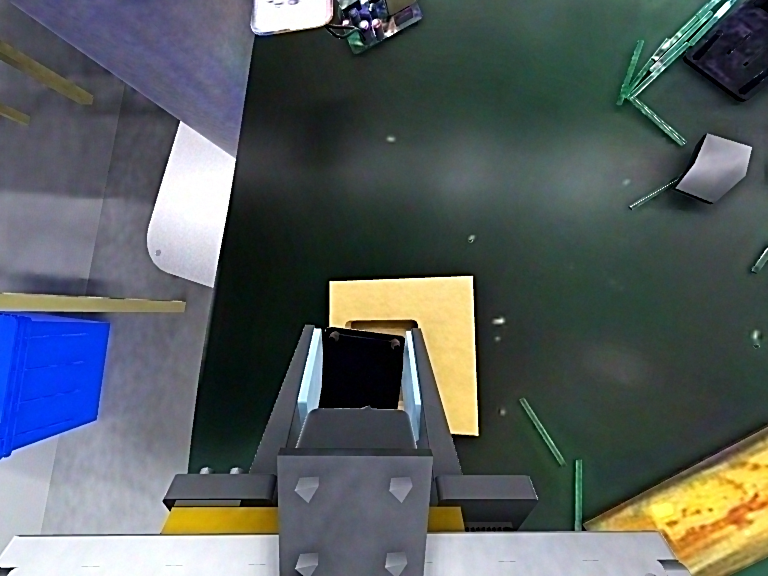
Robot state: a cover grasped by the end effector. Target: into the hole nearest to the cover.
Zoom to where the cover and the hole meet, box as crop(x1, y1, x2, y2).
crop(250, 260, 460, 470)
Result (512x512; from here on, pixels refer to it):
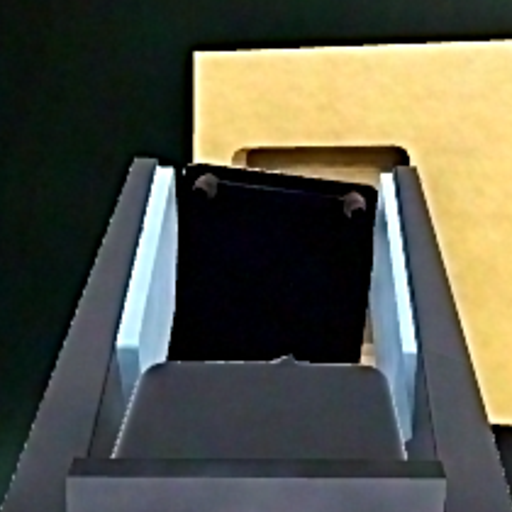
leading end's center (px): (268, 283)
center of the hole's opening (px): (319, 248)
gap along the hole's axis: 26.1 mm
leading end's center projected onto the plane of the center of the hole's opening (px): (302, 261)
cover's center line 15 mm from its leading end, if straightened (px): (243, 298)

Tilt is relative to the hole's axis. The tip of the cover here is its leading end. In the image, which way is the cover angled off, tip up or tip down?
Tip up

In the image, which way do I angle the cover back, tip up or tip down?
Tip down

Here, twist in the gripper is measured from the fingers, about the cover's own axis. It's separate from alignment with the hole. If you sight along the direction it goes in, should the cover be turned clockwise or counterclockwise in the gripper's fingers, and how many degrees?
Counterclockwise, 6 degrees

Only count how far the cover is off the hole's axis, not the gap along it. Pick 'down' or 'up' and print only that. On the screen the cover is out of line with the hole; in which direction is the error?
down

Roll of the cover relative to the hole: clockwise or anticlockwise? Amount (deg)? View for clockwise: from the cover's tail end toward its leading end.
clockwise, 9 degrees

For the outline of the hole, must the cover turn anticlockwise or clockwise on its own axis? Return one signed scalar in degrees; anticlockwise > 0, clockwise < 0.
9
